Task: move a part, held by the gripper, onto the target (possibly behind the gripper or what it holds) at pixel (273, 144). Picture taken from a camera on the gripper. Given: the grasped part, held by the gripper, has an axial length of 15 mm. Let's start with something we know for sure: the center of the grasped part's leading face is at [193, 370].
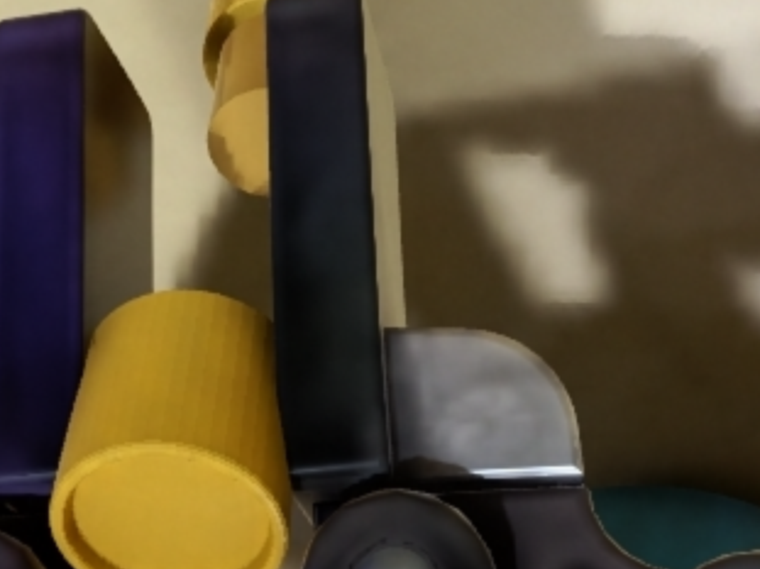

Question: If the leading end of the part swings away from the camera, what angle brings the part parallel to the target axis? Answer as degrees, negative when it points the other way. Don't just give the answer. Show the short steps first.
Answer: If it were straight, the part would be seen about 44° from end-on
It's seen about 43° from end-on
Its rear end leans 44 - 43 = 1° nearer to the camera, so its leading end points further from the camera
So: -1
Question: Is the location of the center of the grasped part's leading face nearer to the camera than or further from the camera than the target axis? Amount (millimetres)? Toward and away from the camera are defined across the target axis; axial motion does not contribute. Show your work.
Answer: Leading end at [193, 370], target at [273, 144]
Gap along the axis ≈ 30.9 mm
Pushed straight on, it lands at [229, 122]
Its miss has a component of 16.1 px nearer to the camera
Scale that way ≈ 9.48 px/mm
Offset = 16.1 / 9.48 = 1.7 mm
So: 1.7 mm nearer
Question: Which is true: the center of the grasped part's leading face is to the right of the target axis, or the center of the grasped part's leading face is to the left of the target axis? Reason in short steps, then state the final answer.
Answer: Leading end at [193, 370], target at [273, 144]
Gap along the axis ≈ 30.9 mm
Pushed straight on, it lands at [229, 122]
Its miss has a component of 46.4 px to the left
Scale that way ≈ 11.61 px/mm
Offset = 46.4 / 11.61 = 4.0 mm
So: Left
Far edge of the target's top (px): [266, 197]
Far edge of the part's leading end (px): [185, 446]
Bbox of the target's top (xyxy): [207, 88, 340, 197]
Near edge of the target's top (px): [281, 88]
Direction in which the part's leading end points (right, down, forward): [0.13, -0.59, 0.80]
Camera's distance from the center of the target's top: 13.9 cm
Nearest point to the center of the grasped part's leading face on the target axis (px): [247, 394]
